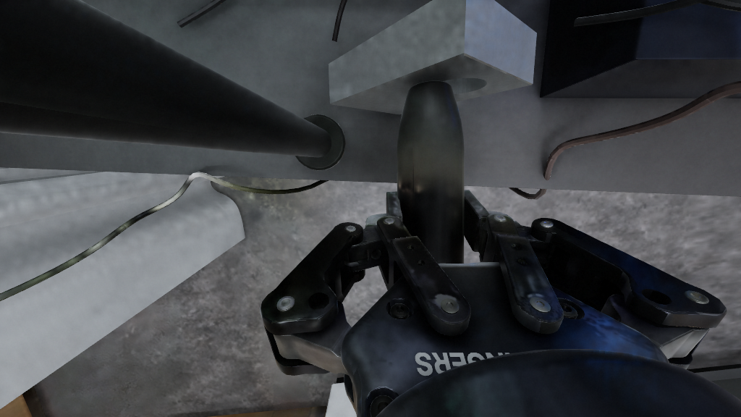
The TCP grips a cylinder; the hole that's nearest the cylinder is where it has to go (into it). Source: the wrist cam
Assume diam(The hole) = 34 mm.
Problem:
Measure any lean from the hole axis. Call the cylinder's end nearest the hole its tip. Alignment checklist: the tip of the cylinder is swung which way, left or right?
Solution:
left

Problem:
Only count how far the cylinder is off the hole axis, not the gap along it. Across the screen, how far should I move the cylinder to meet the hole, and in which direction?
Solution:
16.0 mm to the right

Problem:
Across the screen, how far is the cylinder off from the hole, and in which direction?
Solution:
16.0 mm to the left

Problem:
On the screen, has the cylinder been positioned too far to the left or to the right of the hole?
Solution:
It has been positioned too far to the left.

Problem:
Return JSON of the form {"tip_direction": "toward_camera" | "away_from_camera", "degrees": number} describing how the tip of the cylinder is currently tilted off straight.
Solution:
{"tip_direction": "away_from_camera", "degrees": 5}

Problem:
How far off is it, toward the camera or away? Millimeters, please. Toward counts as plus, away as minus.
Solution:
+14.9 mm

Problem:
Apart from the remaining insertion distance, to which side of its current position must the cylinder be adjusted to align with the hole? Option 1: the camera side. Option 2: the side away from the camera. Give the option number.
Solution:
2
